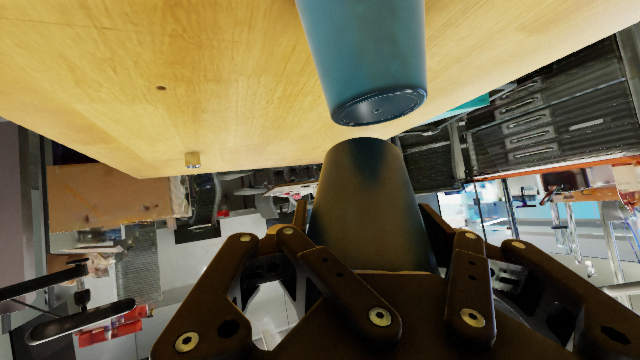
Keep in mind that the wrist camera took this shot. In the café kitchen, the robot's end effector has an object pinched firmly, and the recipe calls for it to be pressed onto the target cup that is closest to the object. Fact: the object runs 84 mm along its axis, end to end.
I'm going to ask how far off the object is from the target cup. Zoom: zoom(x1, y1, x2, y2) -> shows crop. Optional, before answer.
zoom(230, 40, 510, 320)
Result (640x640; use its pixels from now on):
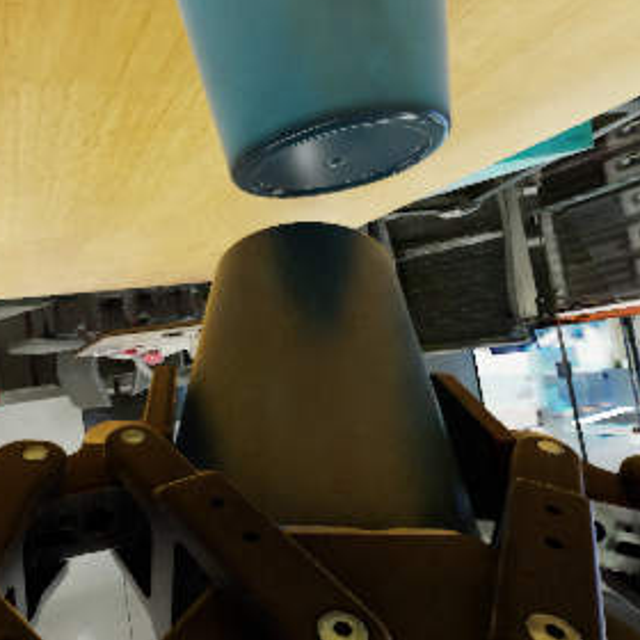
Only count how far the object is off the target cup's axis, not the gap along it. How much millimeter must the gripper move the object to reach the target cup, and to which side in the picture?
15 mm to the right
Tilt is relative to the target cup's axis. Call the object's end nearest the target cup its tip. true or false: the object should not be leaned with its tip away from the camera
true
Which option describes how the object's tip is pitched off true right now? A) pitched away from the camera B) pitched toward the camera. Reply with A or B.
A
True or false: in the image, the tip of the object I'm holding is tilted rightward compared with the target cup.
True
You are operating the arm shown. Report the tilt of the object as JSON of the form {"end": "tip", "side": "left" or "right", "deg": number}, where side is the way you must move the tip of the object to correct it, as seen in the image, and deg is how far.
{"end": "tip", "side": "left", "deg": 5}
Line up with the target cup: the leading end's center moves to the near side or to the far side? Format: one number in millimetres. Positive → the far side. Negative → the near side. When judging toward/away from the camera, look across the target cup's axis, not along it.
-34
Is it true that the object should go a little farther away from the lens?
No
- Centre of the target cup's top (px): [338, 165]
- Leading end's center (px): [301, 274]
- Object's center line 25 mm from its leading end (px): [304, 344]
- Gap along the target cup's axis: 21 mm
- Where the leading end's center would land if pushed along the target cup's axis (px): [290, 209]
